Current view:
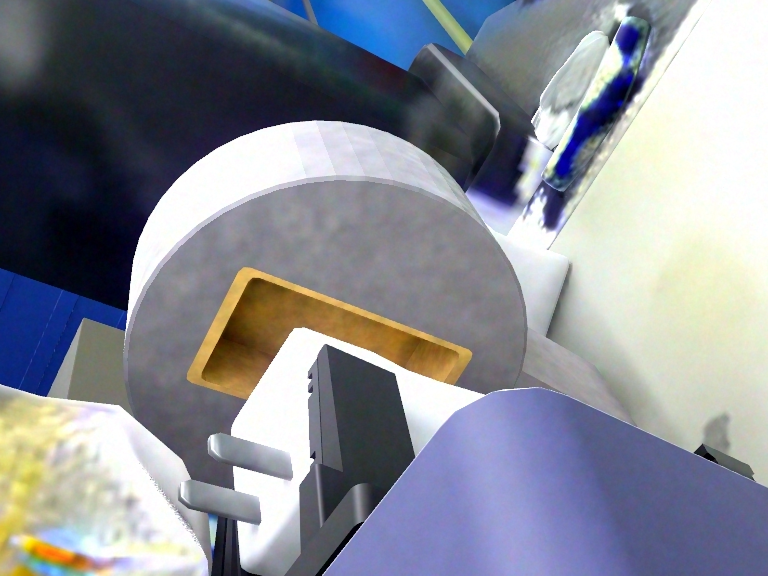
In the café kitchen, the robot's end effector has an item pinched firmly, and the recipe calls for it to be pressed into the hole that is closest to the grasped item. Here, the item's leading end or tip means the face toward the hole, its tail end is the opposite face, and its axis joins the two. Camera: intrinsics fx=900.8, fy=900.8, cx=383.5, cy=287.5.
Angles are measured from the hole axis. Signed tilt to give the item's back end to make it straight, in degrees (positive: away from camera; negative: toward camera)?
-6°
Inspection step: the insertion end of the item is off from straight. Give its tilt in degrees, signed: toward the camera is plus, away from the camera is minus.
6°
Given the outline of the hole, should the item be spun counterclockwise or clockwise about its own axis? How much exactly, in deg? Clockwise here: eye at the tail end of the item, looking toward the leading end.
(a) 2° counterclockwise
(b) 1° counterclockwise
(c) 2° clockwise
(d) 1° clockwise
a
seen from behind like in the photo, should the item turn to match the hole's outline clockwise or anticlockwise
anticlockwise
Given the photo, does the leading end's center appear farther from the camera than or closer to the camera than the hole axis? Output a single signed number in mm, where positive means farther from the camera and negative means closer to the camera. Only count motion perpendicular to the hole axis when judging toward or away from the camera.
-9.3
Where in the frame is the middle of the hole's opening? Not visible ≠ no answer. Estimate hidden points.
(333, 365)
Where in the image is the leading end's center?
(382, 413)
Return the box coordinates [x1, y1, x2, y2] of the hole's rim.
[198, 275, 462, 443]
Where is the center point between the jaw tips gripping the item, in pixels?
(304, 439)
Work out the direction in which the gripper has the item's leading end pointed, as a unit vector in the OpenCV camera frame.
[-0.19, -0.57, 0.80]
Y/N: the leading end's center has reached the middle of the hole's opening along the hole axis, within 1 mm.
no
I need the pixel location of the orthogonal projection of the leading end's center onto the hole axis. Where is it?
(356, 453)
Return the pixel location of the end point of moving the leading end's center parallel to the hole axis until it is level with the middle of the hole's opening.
(356, 329)
